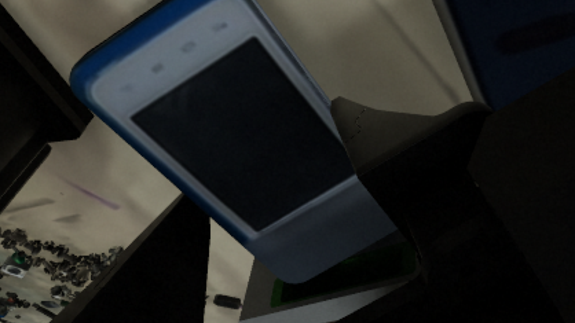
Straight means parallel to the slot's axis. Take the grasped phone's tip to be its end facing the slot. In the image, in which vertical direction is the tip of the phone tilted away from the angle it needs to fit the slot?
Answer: Down
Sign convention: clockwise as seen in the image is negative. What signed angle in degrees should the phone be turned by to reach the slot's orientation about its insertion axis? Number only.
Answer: -18
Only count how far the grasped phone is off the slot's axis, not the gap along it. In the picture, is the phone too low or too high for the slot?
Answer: It's too high in the picture.
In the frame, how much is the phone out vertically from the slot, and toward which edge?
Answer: 12.1 mm, toward the top edge
